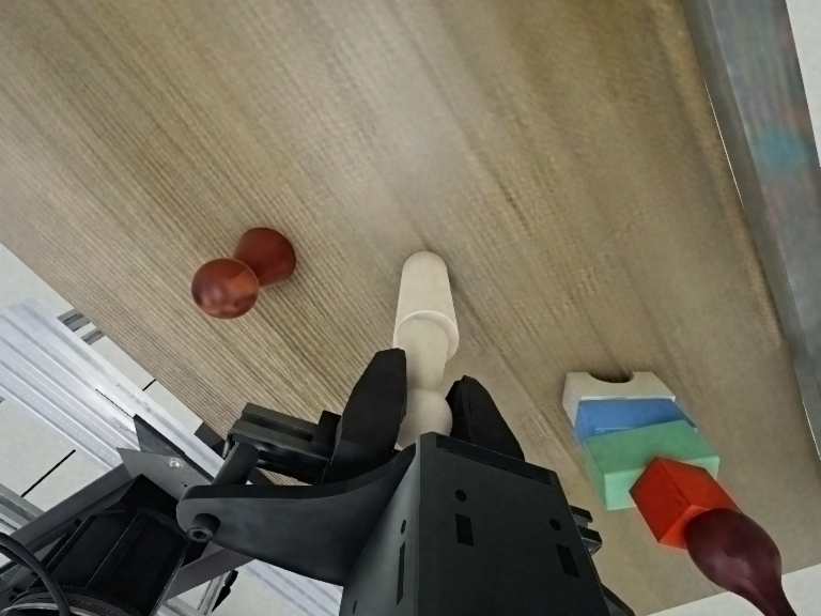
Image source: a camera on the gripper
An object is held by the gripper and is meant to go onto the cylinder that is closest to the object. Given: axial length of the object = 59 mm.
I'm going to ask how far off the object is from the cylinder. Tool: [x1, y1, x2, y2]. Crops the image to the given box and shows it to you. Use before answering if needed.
[290, 260, 480, 450]
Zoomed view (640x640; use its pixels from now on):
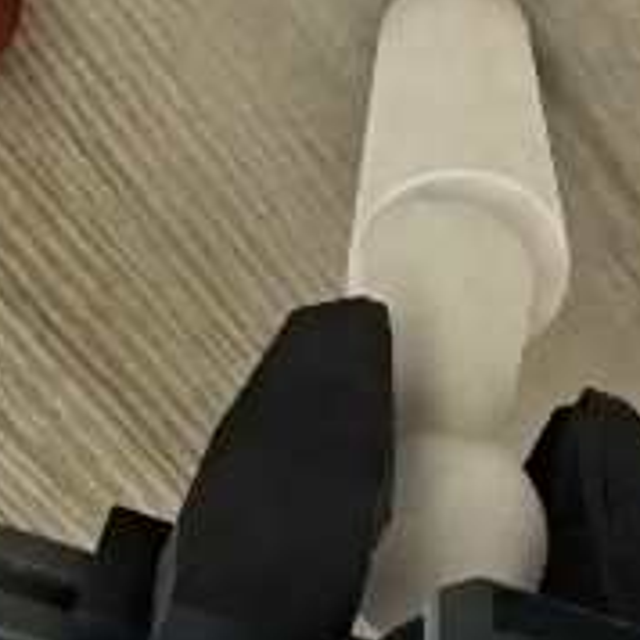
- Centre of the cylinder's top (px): (459, 275)
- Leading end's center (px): (440, 279)
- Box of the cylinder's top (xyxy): [348, 175, 569, 367]
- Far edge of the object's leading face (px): (441, 356)
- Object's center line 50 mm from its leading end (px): (439, 547)
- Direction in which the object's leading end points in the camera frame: [0.03, -0.43, 0.90]
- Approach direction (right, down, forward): [0.03, -0.42, 0.91]
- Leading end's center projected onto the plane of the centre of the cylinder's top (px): (440, 273)
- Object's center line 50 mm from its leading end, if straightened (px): (439, 544)

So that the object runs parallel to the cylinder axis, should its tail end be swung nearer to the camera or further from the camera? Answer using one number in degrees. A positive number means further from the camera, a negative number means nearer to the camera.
0
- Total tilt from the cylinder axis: 0°
